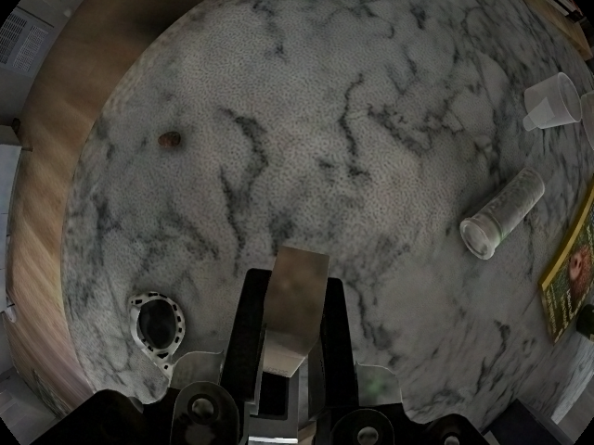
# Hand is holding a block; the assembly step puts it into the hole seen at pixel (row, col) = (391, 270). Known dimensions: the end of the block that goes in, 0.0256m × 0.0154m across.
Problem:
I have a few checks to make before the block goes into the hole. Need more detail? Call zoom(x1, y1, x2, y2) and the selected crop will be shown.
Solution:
zoom(150, 165, 430, 445)
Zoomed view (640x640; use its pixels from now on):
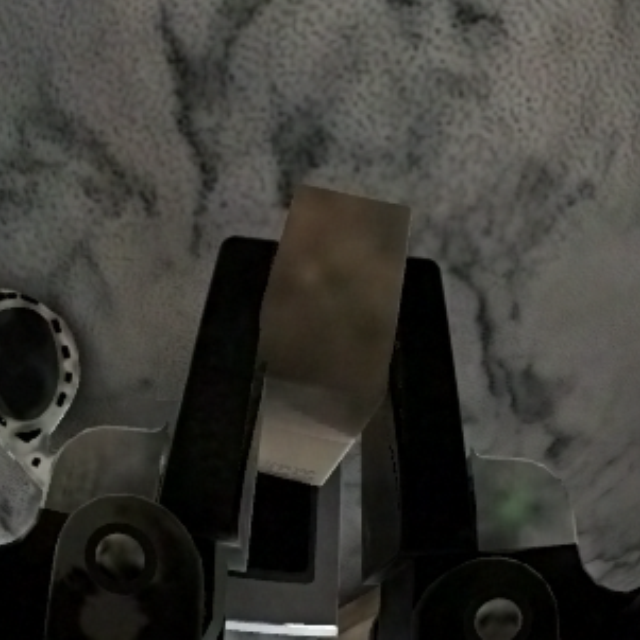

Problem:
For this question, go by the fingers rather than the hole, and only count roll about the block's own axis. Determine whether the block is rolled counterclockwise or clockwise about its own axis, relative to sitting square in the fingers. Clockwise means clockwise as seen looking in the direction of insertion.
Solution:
clockwise

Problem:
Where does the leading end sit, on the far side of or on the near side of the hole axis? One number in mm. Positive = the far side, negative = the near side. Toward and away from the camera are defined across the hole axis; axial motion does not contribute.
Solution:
16

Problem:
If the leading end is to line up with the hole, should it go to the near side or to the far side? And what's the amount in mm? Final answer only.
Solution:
16 mm to the near side
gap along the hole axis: 15 mm

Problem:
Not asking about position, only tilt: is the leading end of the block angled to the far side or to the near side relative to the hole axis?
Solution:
far side

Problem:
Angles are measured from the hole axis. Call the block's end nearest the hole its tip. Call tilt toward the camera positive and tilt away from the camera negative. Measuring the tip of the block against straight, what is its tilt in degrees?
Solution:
-13°

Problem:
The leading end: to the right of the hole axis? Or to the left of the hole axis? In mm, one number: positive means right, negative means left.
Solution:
10
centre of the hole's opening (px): [274, 518]
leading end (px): [300, 428]

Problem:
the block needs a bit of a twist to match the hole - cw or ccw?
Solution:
ccw

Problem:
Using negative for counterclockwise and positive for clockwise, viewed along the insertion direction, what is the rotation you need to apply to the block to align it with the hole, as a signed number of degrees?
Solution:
-9°

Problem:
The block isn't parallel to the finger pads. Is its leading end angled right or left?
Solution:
right
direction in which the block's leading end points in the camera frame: [-0.08, 0.68, 0.73]

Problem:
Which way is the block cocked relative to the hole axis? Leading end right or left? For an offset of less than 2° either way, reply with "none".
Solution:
none
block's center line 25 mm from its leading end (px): [303, 402]
